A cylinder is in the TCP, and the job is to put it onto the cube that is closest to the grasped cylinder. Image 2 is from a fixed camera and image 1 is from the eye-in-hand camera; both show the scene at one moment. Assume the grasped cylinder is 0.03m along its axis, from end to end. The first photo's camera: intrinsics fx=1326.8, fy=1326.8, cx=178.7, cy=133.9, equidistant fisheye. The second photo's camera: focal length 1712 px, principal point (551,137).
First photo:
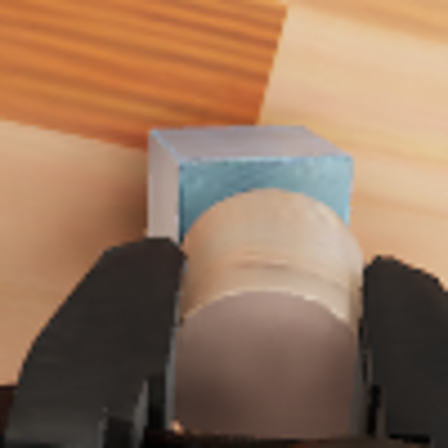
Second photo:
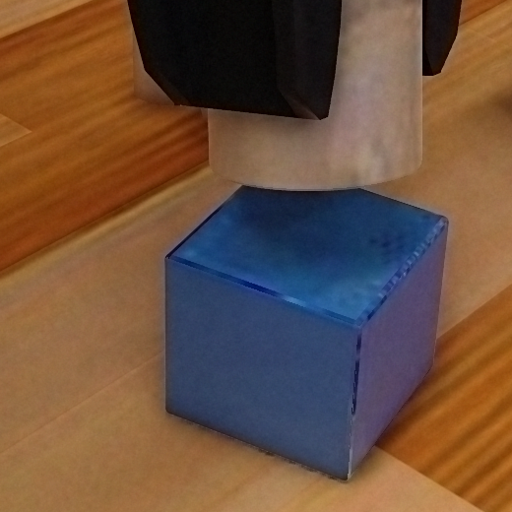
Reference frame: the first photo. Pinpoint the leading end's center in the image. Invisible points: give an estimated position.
(270,272)
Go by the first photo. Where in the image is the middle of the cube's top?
(265,249)
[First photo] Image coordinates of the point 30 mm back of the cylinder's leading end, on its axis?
(265,379)
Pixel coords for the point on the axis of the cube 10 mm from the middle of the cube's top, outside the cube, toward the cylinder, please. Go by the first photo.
(282,267)
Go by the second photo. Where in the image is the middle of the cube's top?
(311,235)
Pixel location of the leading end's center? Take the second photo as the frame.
(316,166)
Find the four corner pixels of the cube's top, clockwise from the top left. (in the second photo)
(159,256), (268,155), (453,215), (360,326)
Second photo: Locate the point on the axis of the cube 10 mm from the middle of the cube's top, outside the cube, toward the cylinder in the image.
(313,176)
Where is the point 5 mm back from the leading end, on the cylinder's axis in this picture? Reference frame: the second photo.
(316,131)
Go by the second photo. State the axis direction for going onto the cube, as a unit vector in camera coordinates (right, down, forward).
[-0.11, 0.84, 0.53]
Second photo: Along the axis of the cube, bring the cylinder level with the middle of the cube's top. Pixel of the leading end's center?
(314,226)
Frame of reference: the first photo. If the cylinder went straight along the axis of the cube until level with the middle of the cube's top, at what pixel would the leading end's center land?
(253,253)
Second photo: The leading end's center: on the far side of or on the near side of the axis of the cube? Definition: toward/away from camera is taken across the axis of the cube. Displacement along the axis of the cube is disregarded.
far side
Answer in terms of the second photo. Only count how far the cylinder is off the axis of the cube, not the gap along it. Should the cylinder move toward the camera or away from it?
toward
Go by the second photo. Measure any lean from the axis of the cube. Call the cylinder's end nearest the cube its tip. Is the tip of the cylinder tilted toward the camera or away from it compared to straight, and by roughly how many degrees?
Toward the camera, 20°
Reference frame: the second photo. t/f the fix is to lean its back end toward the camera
true
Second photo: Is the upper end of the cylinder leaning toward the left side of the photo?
Yes
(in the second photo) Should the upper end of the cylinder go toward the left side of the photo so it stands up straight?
No
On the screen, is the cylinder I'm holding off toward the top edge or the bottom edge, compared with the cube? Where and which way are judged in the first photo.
bottom
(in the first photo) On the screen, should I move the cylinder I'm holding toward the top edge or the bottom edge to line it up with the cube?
top
